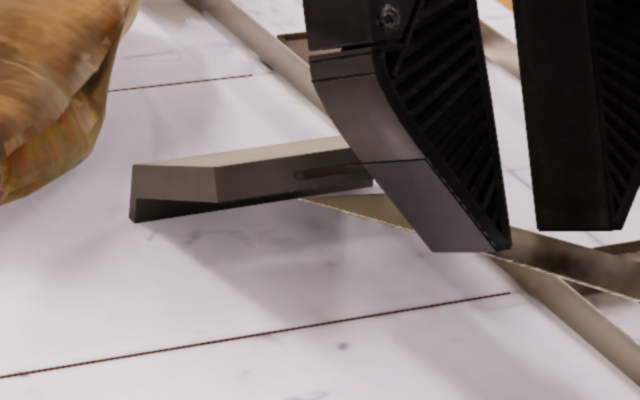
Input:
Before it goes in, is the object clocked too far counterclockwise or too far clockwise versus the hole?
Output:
clockwise
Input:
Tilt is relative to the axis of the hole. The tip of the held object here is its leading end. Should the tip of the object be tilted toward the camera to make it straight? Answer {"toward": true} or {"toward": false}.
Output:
{"toward": false}
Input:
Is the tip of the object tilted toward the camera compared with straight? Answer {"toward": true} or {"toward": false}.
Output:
{"toward": true}
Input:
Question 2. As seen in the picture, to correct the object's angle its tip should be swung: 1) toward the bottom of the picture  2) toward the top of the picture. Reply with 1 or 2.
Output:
1
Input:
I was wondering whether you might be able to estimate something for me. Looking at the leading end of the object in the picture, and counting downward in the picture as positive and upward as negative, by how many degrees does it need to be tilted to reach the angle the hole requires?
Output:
+7°
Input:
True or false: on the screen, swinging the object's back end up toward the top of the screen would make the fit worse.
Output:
False
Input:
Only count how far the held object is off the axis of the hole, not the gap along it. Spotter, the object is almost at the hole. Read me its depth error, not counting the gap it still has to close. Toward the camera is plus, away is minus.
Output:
+4.0 mm
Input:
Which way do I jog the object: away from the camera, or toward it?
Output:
away
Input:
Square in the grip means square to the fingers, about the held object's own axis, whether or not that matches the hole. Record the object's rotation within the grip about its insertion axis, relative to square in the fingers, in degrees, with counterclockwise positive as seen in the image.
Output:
-5°
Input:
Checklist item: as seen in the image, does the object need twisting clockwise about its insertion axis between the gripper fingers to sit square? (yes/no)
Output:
No
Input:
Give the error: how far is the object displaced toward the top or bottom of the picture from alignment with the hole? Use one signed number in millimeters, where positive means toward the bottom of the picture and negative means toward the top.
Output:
+6.6 mm
